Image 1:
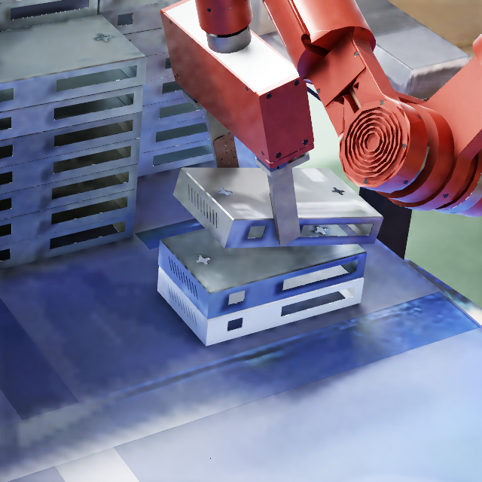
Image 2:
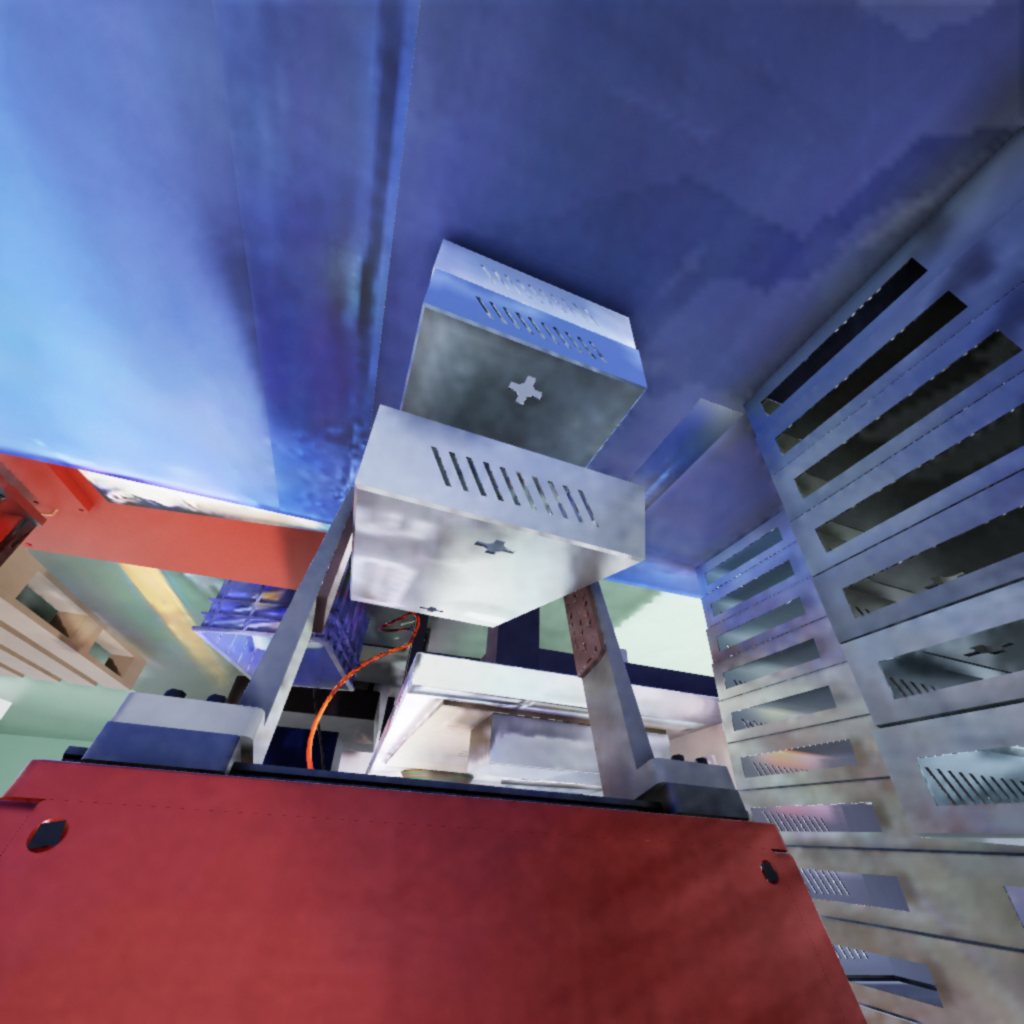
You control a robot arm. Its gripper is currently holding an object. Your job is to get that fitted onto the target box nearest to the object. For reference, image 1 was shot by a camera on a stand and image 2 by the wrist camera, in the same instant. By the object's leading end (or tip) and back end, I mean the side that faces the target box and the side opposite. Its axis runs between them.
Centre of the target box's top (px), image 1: [263, 245]
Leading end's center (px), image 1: [274, 219]
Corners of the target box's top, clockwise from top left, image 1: [159, 238], [313, 201], [367, 251], [209, 293]
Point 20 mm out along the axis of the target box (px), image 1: [265, 226]
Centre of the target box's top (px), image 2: [478, 482]
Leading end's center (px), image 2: [463, 531]
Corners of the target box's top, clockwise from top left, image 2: [421, 302], [649, 388], [507, 572], [369, 541]
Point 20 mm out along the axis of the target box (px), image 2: [474, 512]
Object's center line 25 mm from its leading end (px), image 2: [454, 580]
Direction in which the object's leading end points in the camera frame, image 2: [0.13, -0.90, 0.42]
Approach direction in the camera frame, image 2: [0.05, -0.79, 0.61]
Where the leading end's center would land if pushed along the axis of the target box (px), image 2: [469, 488]
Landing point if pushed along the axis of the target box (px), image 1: [271, 245]

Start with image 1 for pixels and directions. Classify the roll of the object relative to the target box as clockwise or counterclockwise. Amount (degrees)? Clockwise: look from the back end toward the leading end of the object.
0°

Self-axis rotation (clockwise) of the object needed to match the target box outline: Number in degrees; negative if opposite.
0

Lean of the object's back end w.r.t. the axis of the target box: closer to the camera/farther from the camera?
Farther

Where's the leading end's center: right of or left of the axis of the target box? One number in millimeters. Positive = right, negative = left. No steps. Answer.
7.2

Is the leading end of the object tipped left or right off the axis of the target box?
Left

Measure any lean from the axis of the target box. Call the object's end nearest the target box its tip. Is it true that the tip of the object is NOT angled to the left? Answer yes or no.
no

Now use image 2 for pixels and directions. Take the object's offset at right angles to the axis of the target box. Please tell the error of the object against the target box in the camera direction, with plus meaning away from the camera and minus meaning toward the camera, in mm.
+6.1 mm
